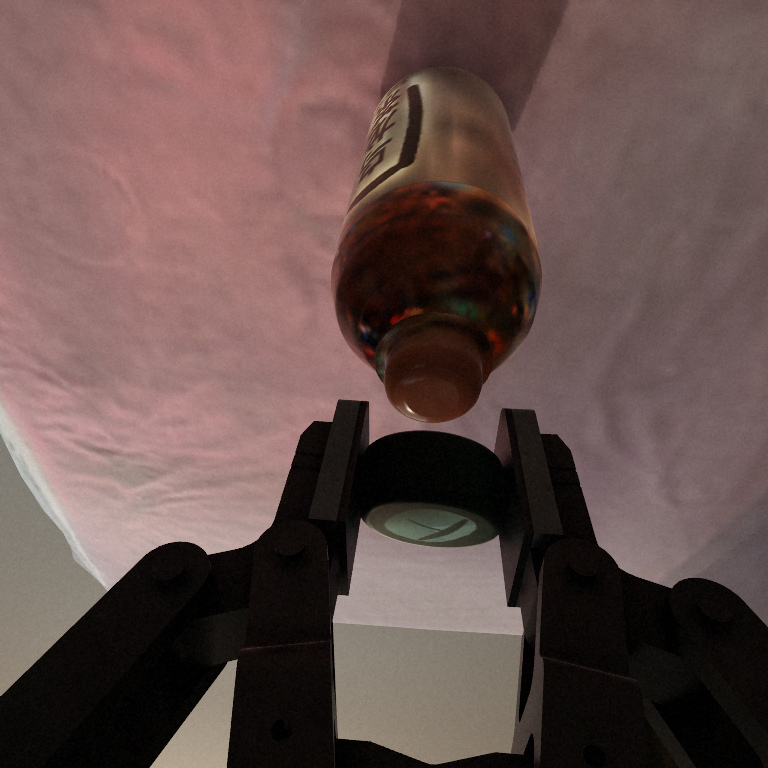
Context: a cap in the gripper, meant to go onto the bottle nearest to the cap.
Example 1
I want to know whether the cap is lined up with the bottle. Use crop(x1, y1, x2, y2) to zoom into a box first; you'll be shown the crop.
crop(300, 310, 610, 620)
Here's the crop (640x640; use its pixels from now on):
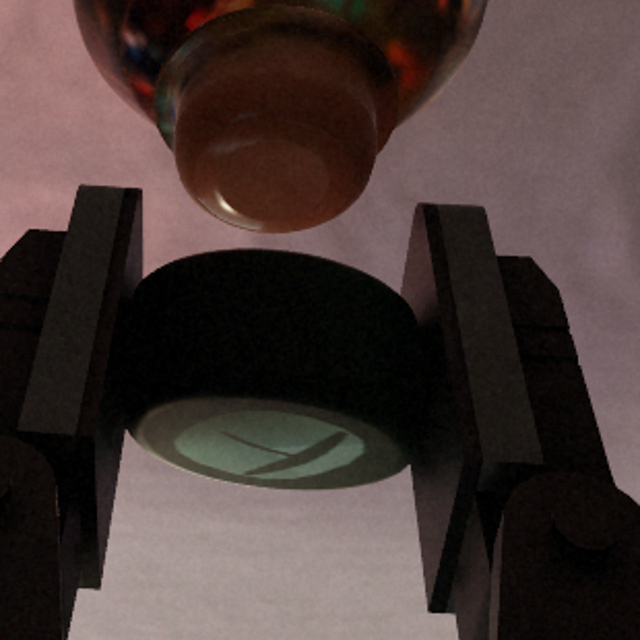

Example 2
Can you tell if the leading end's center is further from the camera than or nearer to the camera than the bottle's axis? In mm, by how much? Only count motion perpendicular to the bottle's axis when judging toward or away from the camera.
4 mm nearer

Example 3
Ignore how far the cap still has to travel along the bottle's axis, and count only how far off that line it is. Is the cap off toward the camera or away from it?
toward

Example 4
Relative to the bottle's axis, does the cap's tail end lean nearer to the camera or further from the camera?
further

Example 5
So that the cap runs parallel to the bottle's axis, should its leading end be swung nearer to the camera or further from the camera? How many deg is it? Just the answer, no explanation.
15° further
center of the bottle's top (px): (274,182)
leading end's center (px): (272,307)
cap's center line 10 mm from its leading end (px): (268,395)
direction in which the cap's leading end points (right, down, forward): [0.09, -0.84, 0.54]
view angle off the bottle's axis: 44°
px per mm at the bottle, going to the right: 8.0
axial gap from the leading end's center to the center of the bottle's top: 24 mm
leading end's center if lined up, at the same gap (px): (275,332)
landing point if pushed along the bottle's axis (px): (272,158)
